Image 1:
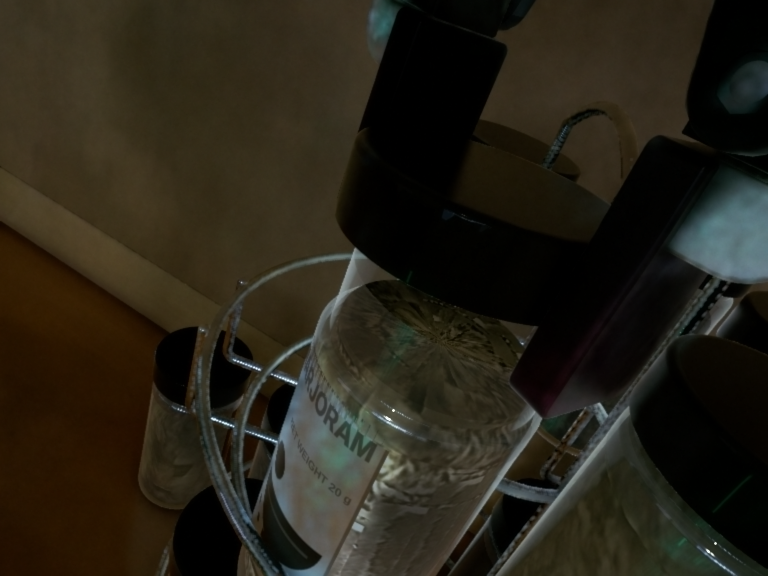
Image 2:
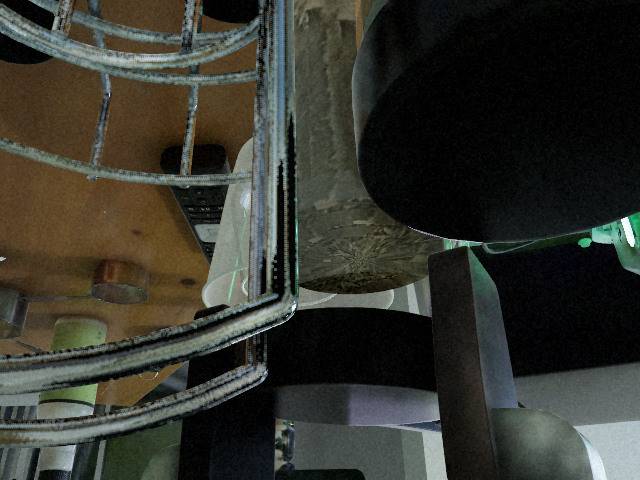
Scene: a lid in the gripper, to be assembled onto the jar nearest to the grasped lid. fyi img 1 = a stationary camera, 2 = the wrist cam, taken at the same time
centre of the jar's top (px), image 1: (440, 340)
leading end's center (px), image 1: (468, 246)
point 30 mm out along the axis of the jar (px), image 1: (515, 189)
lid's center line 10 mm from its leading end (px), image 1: (491, 190)
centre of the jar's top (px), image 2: (358, 260)
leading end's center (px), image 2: (350, 344)
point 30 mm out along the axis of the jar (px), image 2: (367, 404)
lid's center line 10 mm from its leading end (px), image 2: (349, 395)
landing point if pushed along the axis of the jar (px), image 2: (346, 264)
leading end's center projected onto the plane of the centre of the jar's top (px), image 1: (428, 329)
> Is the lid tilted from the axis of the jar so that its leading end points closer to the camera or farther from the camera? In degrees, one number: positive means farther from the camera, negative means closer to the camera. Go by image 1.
-2
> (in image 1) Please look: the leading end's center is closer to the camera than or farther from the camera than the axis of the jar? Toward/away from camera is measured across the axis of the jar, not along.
farther
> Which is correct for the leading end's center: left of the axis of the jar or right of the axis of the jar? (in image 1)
left
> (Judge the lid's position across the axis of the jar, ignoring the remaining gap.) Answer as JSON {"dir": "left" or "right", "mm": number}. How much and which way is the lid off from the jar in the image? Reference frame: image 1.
{"dir": "left", "mm": 3}
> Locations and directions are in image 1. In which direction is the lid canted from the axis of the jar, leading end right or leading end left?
right
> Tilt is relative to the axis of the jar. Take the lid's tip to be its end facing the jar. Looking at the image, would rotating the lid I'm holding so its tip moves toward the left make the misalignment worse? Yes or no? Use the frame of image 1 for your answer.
No
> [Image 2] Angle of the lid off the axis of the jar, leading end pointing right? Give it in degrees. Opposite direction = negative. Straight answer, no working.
3
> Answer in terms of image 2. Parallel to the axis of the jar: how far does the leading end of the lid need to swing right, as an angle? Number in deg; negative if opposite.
-3
